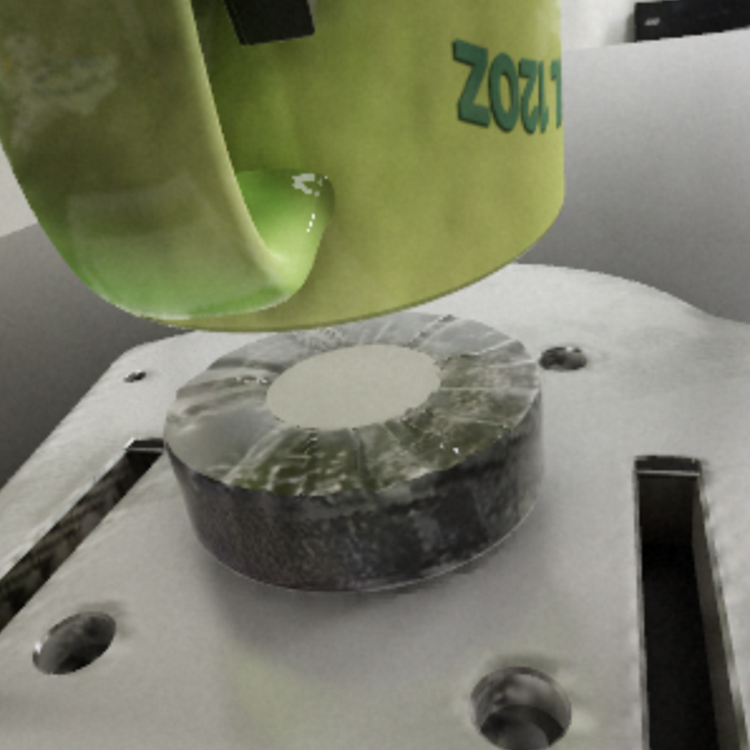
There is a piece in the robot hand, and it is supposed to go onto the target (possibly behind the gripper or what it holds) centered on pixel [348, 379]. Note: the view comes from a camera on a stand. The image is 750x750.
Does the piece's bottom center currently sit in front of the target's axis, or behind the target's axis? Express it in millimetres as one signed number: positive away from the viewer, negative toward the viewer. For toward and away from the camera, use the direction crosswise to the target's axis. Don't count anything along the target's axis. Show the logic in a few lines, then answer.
Bottom at (324, 211), target at (348, 379)
Gap along the axis ≈ 31.0 mm
Pushed straight on, it lands at (350, 360)
Its miss has a component of 18.7 px away from the viewer
Scale that way ≈ 2.23 px/mm
Offset = 18.7 / 2.23 = 8.4 mm
Final answer: +8.4
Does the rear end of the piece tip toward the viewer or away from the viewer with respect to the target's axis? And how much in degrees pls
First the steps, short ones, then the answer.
If it were straight, the piece would be seen about 76° from end-on
It's seen about 68° from end-on
Its rear end leans 76 - 68 = 8° toward the viewer, so its bottom points away from the viewer
Final answer: 8 degrees toward
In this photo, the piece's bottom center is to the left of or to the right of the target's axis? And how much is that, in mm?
0.9 mm right
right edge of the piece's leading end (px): (551, 170)
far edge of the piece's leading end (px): (312, 142)
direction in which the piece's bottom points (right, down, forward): [0.15, 0.84, 0.52]
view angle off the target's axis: 63 degrees
